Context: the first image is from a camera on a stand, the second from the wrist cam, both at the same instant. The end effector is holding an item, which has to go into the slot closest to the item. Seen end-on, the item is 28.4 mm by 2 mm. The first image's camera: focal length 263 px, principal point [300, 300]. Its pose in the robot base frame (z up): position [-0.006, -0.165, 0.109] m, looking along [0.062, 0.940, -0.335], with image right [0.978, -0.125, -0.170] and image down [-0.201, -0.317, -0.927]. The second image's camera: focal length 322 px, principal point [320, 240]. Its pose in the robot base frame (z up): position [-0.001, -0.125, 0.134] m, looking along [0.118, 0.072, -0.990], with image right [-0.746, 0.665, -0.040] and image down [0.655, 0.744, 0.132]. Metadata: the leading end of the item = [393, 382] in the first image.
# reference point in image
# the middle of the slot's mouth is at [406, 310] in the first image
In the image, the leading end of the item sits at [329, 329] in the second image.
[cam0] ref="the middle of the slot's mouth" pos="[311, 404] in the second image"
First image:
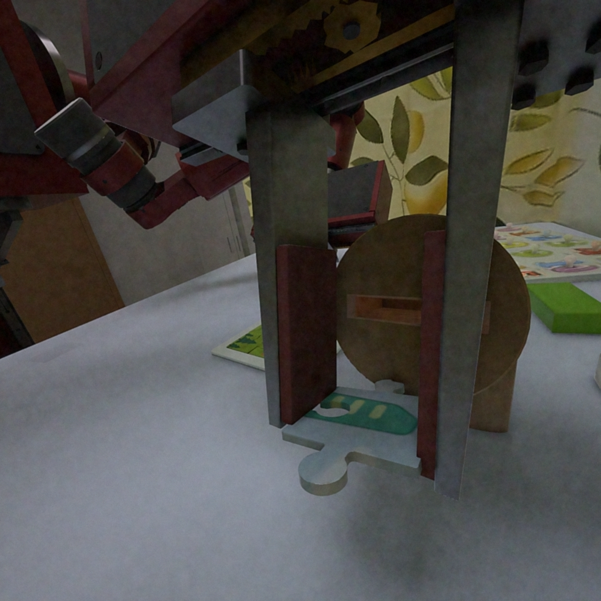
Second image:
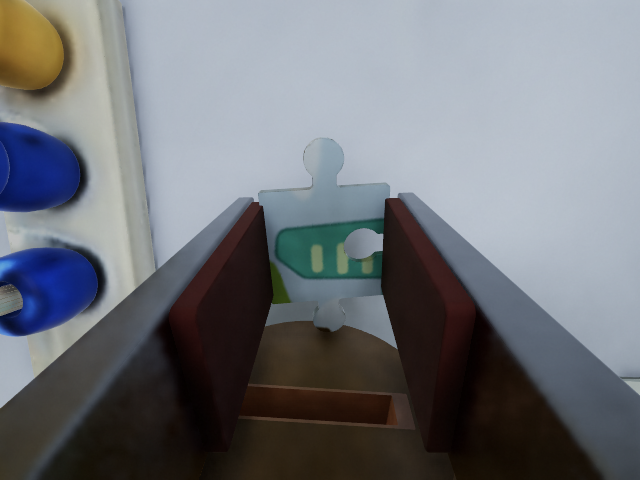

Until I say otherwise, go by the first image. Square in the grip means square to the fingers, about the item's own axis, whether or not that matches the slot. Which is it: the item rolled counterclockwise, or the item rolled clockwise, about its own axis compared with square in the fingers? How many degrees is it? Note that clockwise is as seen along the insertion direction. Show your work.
Across its leading end, its midline runs from [382, 381] to [403, 383]
Square in the fingers, that would run from [382, 380] to [403, 385]
So it's rolled about 7° counterclockwise
Answer: Counterclockwise, 7 degrees
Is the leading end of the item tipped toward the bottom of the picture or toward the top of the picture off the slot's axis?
Down
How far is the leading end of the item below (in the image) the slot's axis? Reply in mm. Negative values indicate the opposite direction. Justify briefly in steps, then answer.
Leading end at [393, 382], slot at [406, 310]
Gap along the axis ≈ 0.4 mm
Pushed straight in, it lands at [393, 382]
Its miss has a component of 73.4 px toward the bottom of the picture
Scale that way ≈ 3.17 px/mm
Offset = 73.4 / 3.17 = 23.2 mm
Answer: 23.2
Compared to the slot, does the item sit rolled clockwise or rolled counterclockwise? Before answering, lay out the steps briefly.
Across its leading end, its midline runs from [382, 381] to [403, 383]
Matched to the slot, that would run from [382, 380] to [403, 385]
So it's rolled about 7° counterclockwise
Answer: Counterclockwise
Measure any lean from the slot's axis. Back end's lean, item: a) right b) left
a
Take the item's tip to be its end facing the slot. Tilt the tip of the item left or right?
Right
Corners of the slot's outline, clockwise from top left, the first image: [355, 296], [475, 303], [473, 329], [355, 316]
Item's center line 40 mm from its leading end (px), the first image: [335, 455]
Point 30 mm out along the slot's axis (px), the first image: [360, 331]
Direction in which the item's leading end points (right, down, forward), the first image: [0.56, -0.08, 0.82]
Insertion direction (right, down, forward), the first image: [0.63, -0.11, 0.77]
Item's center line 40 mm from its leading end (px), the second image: [324, 181]
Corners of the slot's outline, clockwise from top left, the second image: [233, 385], [391, 395], [398, 425], [222, 414]
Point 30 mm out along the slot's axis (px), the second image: [318, 271]
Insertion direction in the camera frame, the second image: [-0.05, 0.92, 0.39]
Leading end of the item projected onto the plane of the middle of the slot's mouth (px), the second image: [329, 330]
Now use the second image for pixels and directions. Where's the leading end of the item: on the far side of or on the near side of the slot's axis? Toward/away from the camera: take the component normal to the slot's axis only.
Far side
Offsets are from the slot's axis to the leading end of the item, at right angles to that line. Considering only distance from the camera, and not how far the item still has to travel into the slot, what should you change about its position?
Move it closer to the camera
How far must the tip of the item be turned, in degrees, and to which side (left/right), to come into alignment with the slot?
5 degrees, left
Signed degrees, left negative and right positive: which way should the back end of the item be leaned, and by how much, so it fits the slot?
+5°
